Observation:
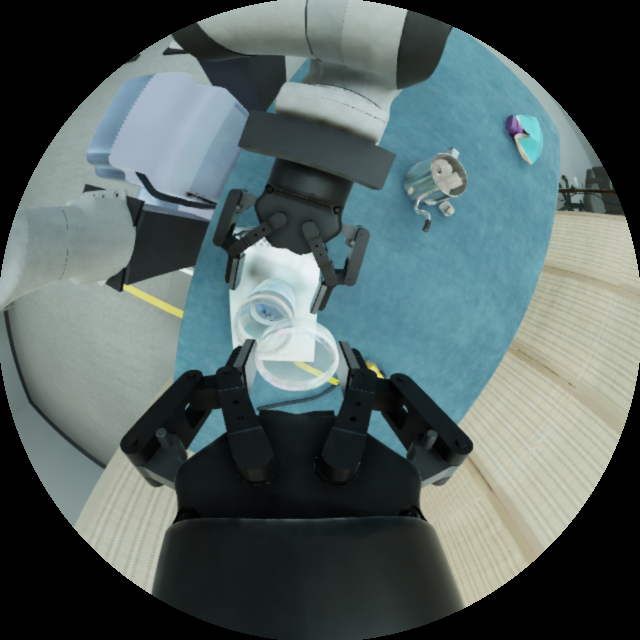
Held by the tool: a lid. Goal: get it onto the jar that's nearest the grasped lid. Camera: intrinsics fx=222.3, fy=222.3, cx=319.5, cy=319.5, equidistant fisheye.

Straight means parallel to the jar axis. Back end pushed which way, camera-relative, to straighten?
Toward the camera.

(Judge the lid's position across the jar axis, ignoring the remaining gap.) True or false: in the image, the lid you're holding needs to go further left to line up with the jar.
True

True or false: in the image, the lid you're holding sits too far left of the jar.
False

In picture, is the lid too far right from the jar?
Yes
